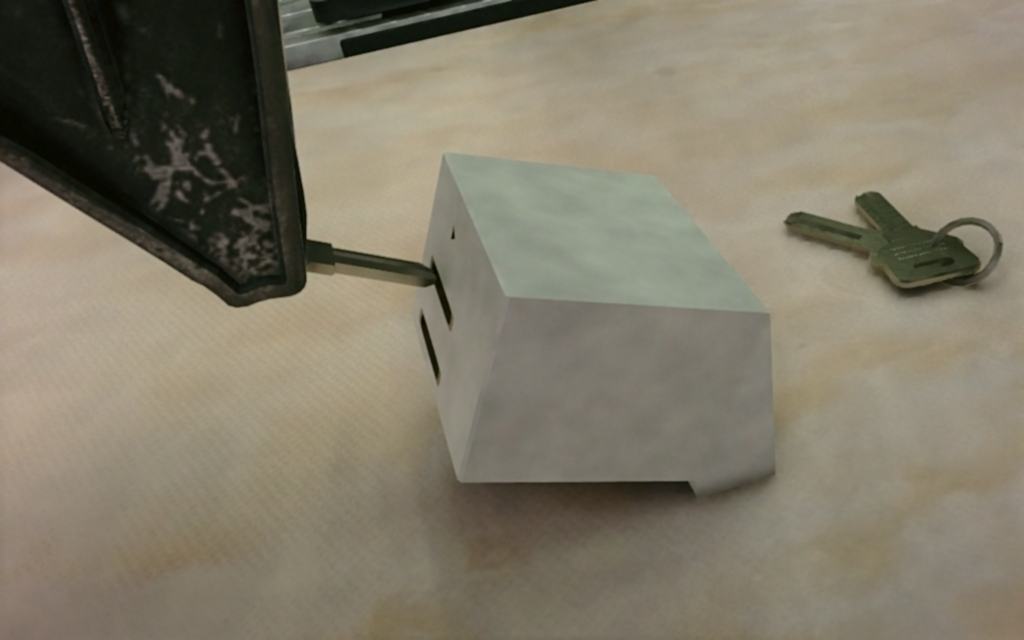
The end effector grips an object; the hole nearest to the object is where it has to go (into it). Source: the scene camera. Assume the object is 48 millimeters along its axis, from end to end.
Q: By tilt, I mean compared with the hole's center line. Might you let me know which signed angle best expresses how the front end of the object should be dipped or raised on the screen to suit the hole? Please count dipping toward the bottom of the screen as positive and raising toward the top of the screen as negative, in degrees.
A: -5°

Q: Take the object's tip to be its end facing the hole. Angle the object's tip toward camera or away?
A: toward

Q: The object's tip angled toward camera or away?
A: away

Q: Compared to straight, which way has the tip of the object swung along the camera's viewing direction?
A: Away from the camera

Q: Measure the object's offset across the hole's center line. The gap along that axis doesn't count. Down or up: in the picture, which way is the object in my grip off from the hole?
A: up

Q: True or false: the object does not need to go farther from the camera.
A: True

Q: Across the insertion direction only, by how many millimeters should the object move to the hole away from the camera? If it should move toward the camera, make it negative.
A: -1.5 mm

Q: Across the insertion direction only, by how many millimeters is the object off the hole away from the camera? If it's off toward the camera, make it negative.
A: +1.5 mm
